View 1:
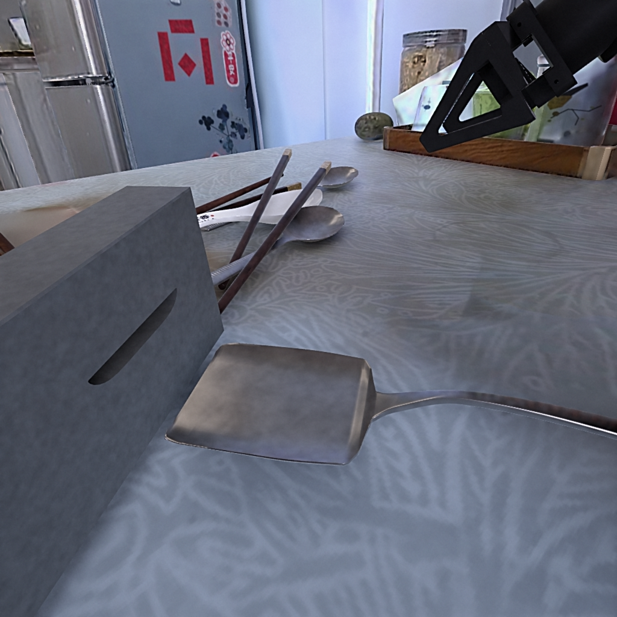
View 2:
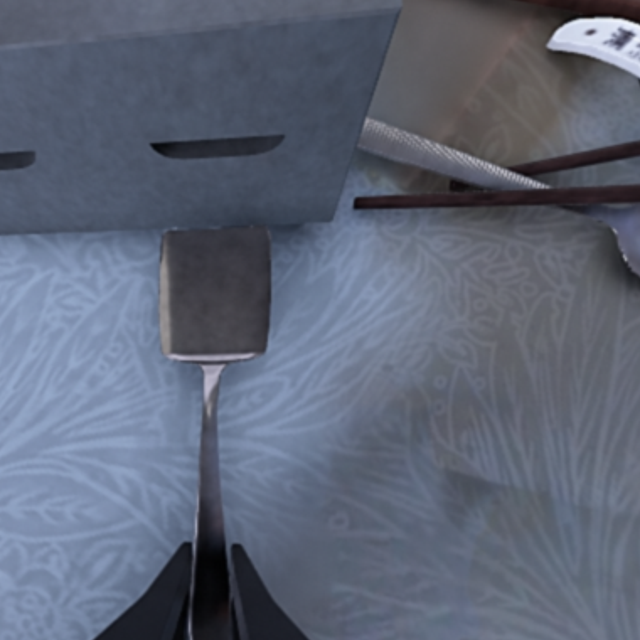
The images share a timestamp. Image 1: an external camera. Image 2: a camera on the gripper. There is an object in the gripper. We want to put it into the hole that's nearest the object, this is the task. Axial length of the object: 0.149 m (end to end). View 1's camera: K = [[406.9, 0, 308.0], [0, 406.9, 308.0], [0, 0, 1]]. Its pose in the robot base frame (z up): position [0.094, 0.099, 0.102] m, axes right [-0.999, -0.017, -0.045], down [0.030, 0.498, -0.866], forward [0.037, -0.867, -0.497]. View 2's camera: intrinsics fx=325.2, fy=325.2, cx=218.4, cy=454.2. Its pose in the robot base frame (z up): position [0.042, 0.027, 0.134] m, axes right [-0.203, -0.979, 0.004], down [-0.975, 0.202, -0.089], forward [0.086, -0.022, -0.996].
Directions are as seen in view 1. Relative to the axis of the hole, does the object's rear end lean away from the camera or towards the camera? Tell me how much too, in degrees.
0.2° away
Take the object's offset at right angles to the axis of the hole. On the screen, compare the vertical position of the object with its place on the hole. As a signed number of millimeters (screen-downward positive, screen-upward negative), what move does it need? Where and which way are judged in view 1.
-12.4 mm
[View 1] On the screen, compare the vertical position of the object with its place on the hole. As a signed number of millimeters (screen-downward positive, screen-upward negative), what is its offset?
+12.4 mm
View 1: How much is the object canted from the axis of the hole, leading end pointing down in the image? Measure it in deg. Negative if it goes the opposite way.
1.3
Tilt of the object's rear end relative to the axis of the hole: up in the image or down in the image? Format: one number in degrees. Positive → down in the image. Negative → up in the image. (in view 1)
-1.3
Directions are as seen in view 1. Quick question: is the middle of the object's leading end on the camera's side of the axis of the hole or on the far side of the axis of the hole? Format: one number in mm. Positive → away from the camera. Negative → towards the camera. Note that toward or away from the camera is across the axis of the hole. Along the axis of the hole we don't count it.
10.6
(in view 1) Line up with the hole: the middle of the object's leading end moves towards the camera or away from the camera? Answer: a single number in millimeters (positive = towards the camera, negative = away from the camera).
10.6
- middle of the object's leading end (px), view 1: (194, 387)
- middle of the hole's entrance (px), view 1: (141, 335)
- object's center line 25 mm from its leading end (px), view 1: (277, 397)
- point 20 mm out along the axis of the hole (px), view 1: (207, 343)
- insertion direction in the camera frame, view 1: [-0.97, -0.09, 0.24]
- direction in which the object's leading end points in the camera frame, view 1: [-0.97, -0.06, 0.23]
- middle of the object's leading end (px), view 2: (215, 228)
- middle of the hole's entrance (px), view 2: (217, 148)
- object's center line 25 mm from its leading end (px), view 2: (214, 294)
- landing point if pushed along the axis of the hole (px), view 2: (216, 194)
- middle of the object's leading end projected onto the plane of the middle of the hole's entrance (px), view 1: (155, 381)
